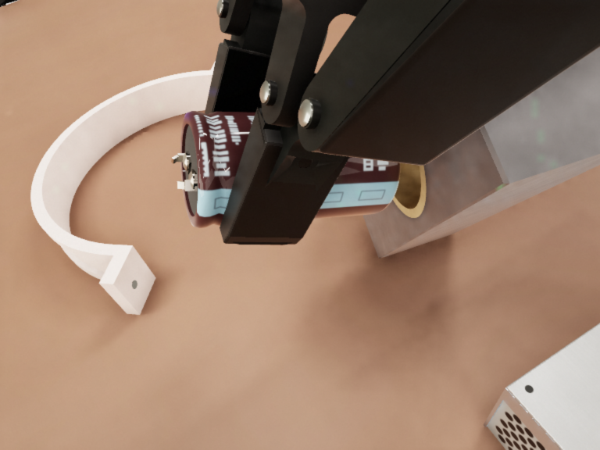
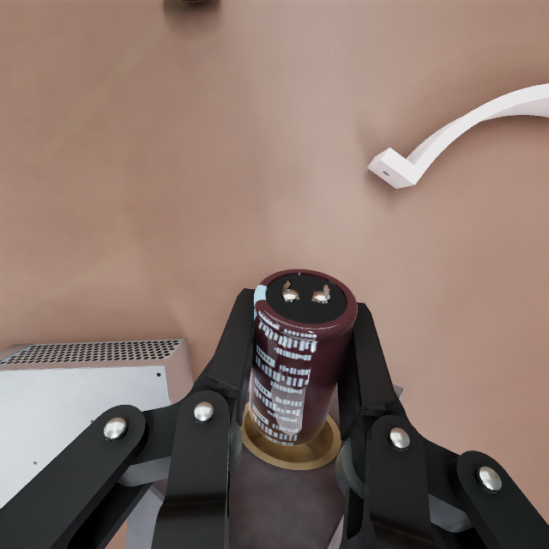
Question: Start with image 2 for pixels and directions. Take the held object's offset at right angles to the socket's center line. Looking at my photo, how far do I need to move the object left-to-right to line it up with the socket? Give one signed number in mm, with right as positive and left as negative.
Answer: +1.8 mm
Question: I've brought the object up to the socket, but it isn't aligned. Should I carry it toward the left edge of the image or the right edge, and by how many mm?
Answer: The right edge, 1.8 mm
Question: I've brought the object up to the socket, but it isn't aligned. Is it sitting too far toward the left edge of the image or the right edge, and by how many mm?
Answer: The left edge, 1.8 mm
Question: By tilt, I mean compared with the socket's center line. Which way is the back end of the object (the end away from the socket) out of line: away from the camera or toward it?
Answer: Toward it
